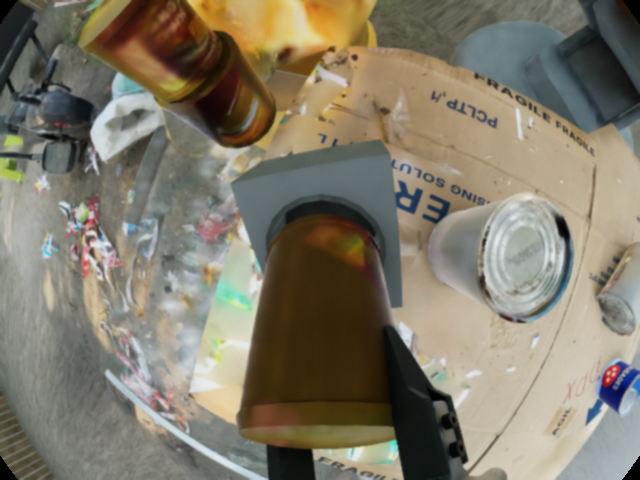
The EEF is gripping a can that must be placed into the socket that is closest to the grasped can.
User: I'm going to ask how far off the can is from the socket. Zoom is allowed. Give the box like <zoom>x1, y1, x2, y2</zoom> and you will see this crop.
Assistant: <zoom>110, 90, 500, 480</zoom>
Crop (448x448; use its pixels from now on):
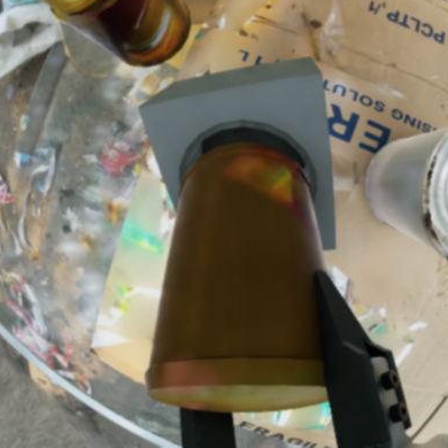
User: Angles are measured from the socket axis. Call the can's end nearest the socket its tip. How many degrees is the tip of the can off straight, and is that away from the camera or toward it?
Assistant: 8°, toward the camera
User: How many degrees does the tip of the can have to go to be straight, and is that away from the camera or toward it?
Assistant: 8°, away from the camera
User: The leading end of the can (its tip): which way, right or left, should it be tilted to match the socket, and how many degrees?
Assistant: Right, 9°
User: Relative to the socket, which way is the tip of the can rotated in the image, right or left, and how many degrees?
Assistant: Left, 9 degrees
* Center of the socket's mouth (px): (246,187)
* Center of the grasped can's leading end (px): (245,195)
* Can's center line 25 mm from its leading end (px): (246,230)
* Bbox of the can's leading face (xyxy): [182, 141, 308, 235]
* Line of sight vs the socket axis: 33 deg
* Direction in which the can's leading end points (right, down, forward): [0.00, -0.62, 0.78]
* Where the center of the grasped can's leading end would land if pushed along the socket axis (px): (247,187)
